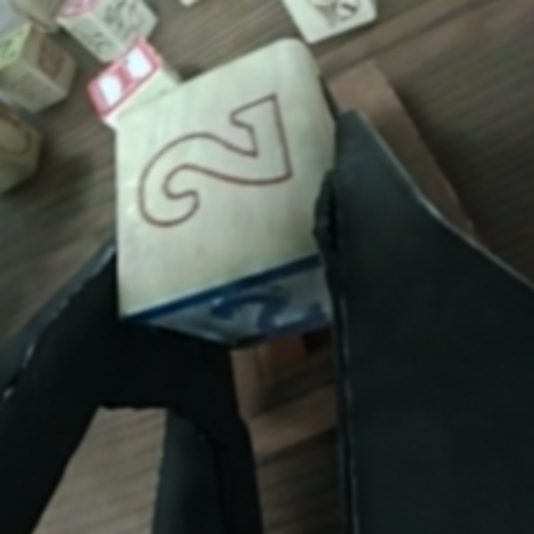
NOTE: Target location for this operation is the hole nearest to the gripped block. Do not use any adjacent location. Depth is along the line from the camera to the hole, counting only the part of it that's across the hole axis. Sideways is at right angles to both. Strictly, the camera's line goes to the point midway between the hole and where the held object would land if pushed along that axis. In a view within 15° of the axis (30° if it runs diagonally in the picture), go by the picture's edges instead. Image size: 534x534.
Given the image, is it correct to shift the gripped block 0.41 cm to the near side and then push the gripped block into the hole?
Not yet. That move goes the wrong way. Swing the gripped block's tail end 9 degrees to the far side, pivoting on its leading end. Roll it 8 degrees counterclockwise, as seen from its tail end. Shift the gripped block 0.41 cm to the far side. Then guide it straight in.
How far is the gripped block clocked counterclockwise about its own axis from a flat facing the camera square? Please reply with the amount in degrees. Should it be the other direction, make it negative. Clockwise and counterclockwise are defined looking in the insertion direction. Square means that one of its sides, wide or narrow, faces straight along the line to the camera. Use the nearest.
-34
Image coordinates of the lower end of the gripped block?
[299, 248]
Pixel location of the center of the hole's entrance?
[321, 267]
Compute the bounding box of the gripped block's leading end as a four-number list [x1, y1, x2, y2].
[220, 151, 400, 352]
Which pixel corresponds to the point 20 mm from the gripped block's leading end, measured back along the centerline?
[247, 202]
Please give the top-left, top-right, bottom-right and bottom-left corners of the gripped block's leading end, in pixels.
[220, 202], [356, 151], [400, 306], [238, 352]
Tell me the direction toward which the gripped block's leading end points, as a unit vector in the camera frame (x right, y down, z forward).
[0.33, 0.34, 0.88]
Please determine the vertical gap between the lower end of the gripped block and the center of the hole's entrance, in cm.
1.53
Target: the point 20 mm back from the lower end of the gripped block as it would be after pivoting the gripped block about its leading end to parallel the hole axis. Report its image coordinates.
[235, 191]
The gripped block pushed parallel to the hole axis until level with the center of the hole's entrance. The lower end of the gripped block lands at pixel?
[333, 278]
